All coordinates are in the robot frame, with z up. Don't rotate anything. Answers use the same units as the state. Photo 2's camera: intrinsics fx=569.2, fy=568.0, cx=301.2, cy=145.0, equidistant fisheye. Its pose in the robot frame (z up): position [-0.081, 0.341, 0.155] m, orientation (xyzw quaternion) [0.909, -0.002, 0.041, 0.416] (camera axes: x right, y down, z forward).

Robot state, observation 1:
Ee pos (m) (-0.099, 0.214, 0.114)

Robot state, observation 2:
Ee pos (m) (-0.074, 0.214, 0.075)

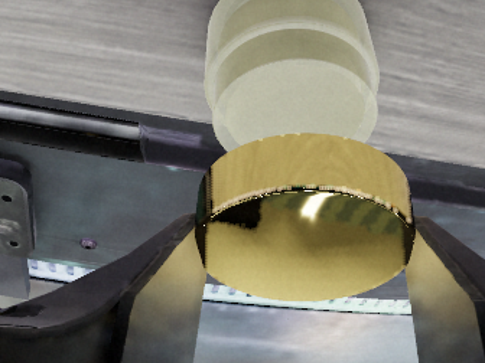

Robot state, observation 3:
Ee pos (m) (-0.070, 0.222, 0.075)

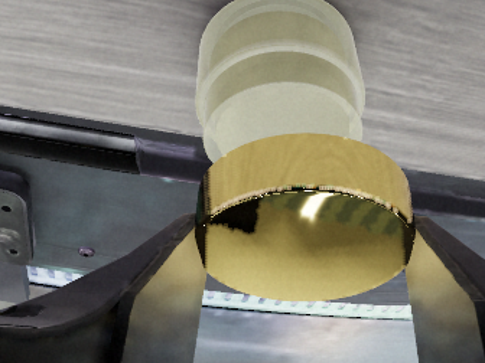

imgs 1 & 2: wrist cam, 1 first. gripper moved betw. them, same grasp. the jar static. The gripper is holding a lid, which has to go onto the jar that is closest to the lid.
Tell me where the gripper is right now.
(-0.070, 0.222, 0.075)

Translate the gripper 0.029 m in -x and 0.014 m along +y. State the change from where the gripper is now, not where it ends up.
(-0.029, 0.014, 0.000)

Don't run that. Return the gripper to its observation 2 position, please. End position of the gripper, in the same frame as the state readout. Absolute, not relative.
(-0.074, 0.214, 0.075)
